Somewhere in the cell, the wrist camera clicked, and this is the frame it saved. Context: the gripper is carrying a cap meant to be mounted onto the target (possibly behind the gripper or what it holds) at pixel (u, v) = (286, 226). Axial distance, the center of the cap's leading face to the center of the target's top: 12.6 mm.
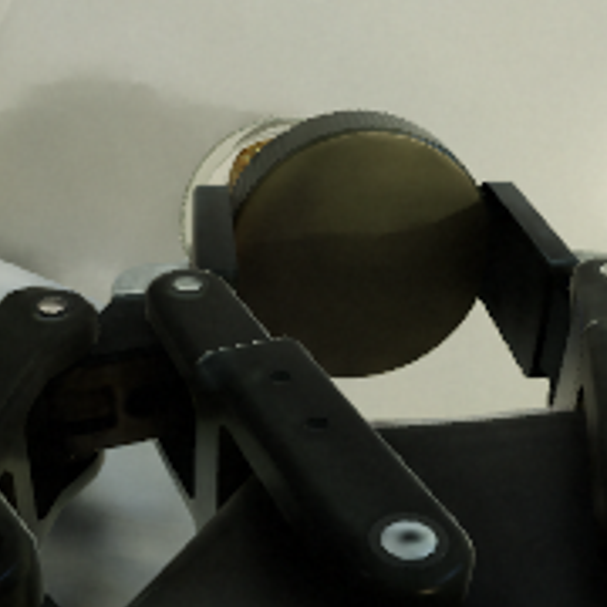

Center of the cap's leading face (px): (349, 235)
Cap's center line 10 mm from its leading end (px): (359, 255)
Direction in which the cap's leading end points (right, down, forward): [-0.04, -0.22, 0.97]
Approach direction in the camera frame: [0.10, 0.02, 0.99]
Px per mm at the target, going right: 4.8
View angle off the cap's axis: 25°
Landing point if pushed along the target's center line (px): (346, 227)
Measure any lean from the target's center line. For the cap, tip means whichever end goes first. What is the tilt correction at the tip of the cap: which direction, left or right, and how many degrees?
Right, 8°
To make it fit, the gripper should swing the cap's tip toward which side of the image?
Right
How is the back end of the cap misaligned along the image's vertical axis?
Tilted down
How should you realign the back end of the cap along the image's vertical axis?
Tilt it up
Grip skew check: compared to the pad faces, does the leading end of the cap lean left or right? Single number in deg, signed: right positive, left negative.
-2
